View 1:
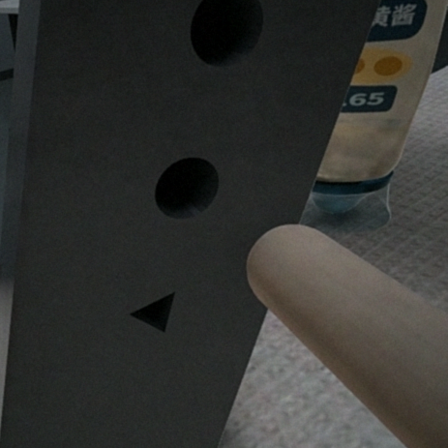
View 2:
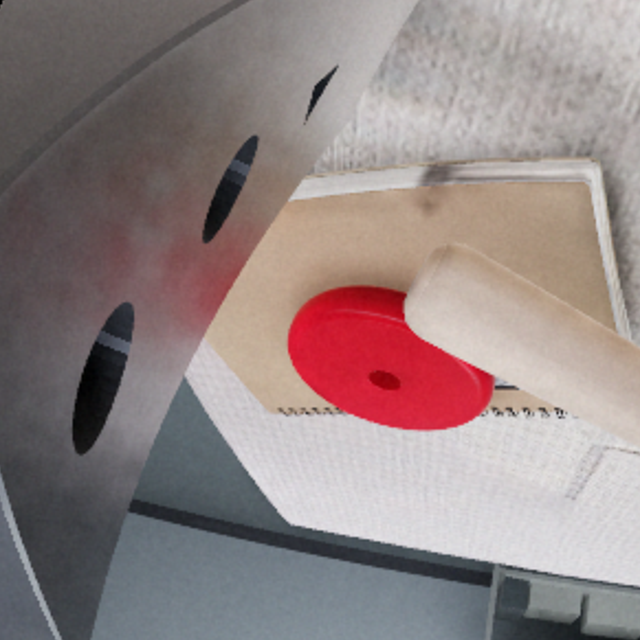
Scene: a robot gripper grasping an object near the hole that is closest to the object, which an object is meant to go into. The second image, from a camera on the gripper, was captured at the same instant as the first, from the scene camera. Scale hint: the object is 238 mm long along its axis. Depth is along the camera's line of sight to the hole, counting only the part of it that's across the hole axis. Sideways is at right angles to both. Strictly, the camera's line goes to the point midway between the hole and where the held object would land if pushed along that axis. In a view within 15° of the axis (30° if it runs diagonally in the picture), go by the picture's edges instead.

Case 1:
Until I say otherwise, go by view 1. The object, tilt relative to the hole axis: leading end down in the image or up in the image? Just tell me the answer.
down
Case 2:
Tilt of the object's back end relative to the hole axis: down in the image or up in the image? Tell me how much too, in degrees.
up, 2°
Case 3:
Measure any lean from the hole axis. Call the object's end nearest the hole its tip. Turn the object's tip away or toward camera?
toward
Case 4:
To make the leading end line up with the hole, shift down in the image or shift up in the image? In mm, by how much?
down, 2.0 mm
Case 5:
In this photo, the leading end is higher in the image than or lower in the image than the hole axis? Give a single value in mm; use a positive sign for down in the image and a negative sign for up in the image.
-2.0
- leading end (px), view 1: (274, 253)
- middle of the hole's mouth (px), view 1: (187, 189)
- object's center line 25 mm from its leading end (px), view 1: (389, 344)
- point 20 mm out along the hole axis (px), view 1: (230, 228)
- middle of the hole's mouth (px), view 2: (230, 189)
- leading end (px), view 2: (417, 276)
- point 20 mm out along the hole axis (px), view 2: (344, 241)
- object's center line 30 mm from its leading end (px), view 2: (582, 363)
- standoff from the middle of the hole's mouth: 32.4 mm
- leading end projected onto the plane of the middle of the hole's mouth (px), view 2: (226, 189)
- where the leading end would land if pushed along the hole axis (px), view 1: (192, 182)
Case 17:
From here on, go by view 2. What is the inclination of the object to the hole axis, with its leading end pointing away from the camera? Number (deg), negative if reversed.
+2
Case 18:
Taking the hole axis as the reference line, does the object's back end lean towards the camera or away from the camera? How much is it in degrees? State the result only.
towards, 2°
